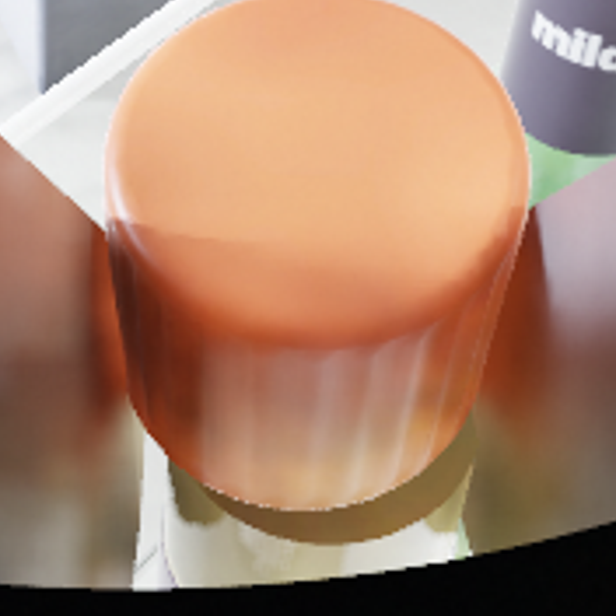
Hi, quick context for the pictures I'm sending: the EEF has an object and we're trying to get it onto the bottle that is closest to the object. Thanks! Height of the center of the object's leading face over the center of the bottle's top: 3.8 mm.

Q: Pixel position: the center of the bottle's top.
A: (327,404)
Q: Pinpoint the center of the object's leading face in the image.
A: (304,336)
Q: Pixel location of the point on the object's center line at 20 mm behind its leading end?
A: (321,163)
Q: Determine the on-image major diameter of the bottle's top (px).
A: 310 px
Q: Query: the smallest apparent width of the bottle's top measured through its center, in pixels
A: 259 px
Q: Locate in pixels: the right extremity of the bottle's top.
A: (483,422)
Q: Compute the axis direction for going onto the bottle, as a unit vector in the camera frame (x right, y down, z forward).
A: [-0.13, 0.72, 0.68]
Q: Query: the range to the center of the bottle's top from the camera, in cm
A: 10.3 cm
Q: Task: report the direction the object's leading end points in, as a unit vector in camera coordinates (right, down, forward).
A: [-0.11, 0.59, 0.80]
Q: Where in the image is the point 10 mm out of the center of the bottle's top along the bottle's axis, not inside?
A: (341,308)
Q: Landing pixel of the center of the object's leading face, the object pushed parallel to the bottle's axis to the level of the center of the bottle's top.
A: (300,371)
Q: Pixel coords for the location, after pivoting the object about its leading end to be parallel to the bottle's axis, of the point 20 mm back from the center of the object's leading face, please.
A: (330,116)
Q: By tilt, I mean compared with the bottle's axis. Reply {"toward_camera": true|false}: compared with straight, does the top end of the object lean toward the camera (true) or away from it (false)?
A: {"toward_camera": true}
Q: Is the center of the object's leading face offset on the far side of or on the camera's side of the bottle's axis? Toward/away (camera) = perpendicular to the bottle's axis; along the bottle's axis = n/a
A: Far side
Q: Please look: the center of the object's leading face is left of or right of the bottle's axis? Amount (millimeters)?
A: Left, 2.0 mm
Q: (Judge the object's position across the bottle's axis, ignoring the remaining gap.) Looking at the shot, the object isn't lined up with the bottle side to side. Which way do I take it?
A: Right
